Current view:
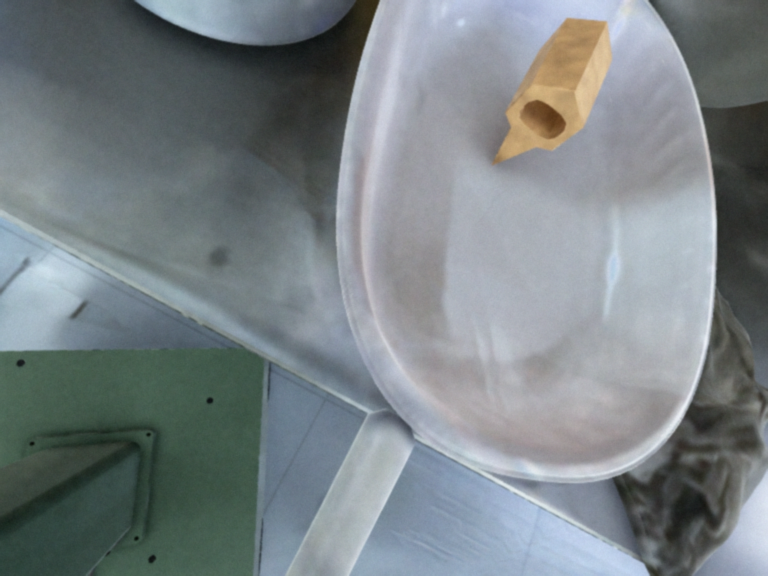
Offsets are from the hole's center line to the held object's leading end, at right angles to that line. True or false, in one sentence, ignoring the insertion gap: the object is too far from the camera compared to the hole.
True, it is too far from the camera.
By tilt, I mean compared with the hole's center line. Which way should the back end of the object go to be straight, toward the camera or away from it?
Toward the camera, by 2°.
